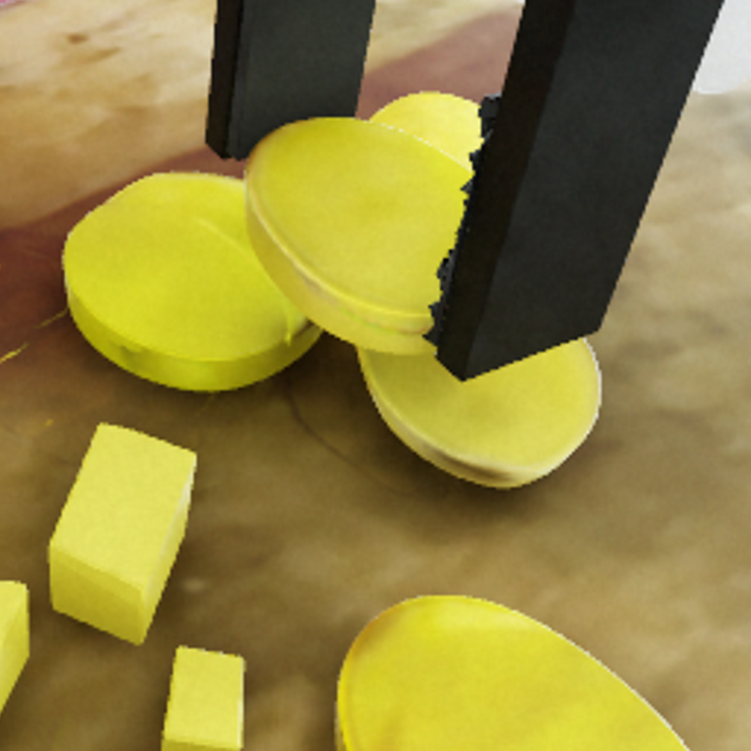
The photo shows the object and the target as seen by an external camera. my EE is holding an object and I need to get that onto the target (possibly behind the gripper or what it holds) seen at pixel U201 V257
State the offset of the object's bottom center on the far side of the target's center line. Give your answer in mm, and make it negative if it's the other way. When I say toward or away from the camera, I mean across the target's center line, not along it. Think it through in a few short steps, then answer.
Bottom at [368, 252], target at [201, 257]
Gap along the axis ≈ 20.0 mm
Pushed straight on, it lands at [350, 335]
Its miss has a component of 54.8 px toward the camera
Scale that way ≈ 3.33 px/mm
Offset = 54.8 / 3.33 = 16.5 mm
=> -16.5

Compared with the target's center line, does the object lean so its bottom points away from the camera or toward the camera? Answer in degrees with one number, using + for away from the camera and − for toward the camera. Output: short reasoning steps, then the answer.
If it were straight, the object would be seen about 52° from end-on
It's seen about 53° from end-on
Its back end leans 53 - 52 = 1° away from the camera, so its bottom points toward the camera
=> -1

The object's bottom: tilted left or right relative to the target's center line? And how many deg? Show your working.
Bottom at [368, 252]
10 mm back along its center line: [377, 207]
If it were straight, that would be at [378, 207]
The difference has a component of 0.5 px left
At about 5.93 px/mm, that's 0.5 / 5.93 = 0.1 mm
Its back end leans asin(0.1 / 10) = 1° that way, so its bottom points right
=> Right, 1 deg

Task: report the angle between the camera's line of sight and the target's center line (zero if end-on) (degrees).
51 deg

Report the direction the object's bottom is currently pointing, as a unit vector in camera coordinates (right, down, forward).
[0.01, 0.75, 0.66]
